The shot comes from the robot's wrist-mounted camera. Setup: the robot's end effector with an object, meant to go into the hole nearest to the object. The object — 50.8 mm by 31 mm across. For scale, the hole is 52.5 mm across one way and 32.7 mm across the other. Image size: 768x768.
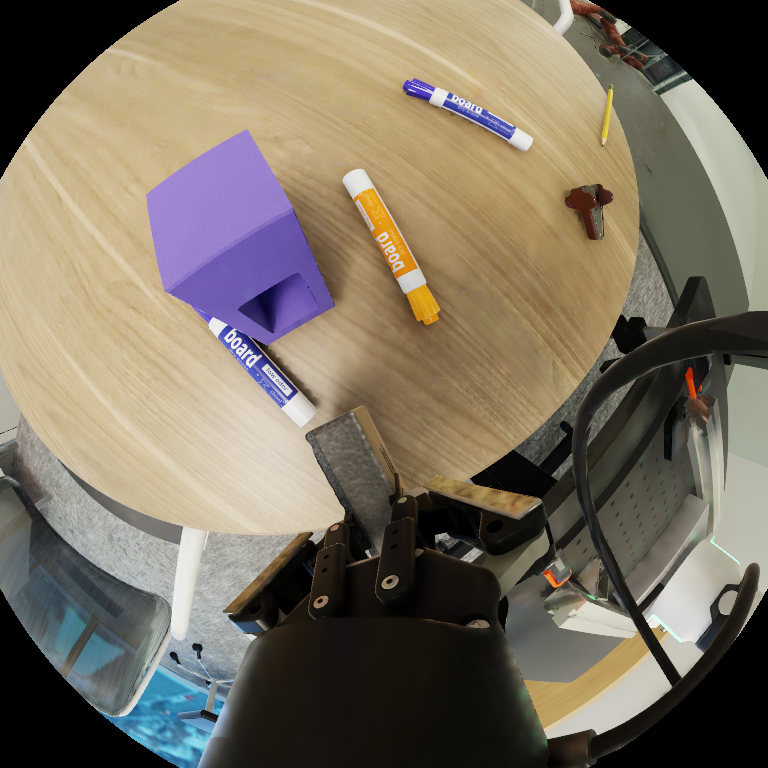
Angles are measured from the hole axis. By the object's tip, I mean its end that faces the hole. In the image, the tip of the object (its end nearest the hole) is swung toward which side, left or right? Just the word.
right

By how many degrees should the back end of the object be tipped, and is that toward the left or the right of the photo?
3°, toward the right.

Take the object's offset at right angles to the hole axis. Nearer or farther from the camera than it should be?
farther

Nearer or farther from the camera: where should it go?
nearer
